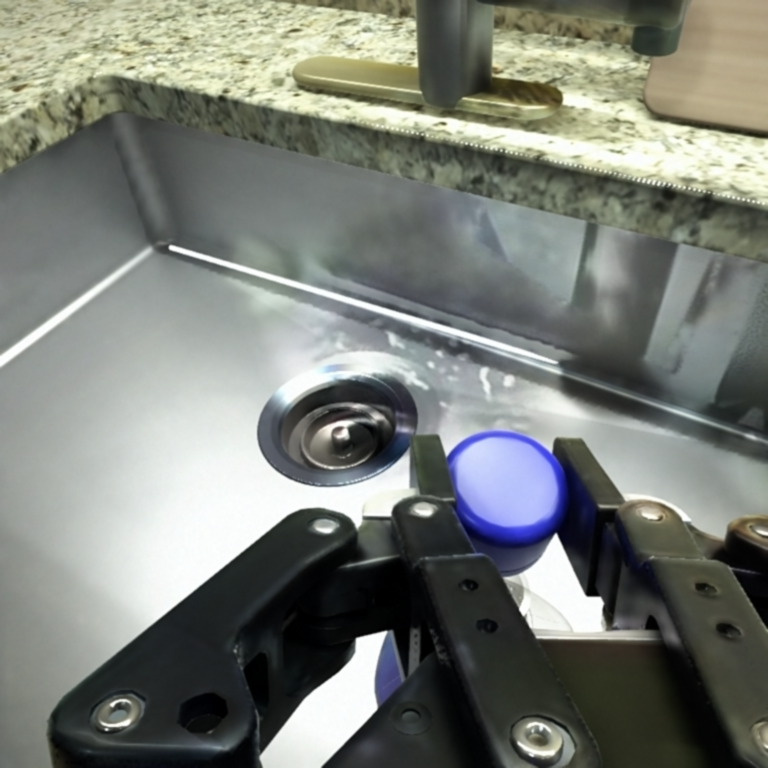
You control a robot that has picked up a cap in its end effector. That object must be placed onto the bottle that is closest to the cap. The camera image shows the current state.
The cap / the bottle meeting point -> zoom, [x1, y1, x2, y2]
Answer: [370, 370, 660, 660]
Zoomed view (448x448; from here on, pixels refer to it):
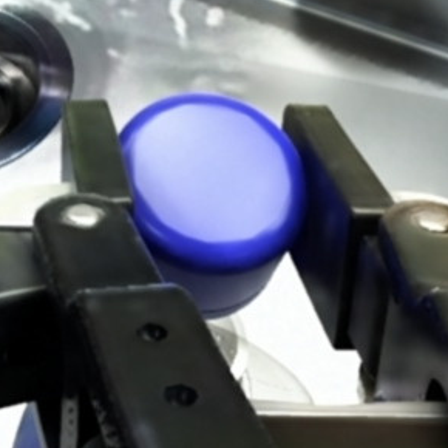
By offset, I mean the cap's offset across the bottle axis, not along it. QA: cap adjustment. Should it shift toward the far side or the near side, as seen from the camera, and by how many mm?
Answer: Near side, 3 mm
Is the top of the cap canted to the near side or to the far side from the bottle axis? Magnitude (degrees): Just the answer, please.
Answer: 7° to the near side
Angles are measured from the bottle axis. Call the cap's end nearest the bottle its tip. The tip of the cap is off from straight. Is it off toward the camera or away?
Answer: away
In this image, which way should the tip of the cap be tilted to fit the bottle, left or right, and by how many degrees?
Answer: Right, 7 degrees
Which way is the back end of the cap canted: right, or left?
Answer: It's canted right.
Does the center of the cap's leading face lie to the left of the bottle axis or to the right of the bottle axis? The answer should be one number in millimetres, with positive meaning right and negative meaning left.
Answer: 0
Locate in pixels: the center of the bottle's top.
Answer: (178, 338)
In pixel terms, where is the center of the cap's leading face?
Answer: (187, 233)
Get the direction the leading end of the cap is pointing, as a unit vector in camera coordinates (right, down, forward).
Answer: [-0.03, 0.59, 0.81]
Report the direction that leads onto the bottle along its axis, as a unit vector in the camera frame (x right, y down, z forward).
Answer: [0.08, 0.69, 0.72]
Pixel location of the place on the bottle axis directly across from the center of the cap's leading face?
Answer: (185, 247)
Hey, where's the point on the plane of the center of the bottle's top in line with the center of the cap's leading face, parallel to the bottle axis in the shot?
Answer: (180, 325)
